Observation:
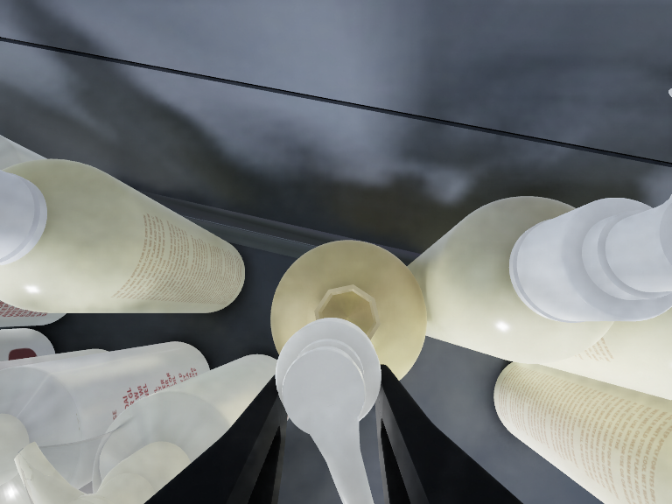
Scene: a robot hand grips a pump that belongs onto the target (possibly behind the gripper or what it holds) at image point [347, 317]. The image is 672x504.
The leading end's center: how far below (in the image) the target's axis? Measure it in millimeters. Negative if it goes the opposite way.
14.6

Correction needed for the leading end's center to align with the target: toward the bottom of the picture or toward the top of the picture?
up

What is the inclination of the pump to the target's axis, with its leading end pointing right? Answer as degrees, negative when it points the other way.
-1
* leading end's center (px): [331, 363]
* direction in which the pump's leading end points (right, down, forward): [0.03, 0.16, 0.99]
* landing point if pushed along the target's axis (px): [332, 359]
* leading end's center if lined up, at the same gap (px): [346, 317]
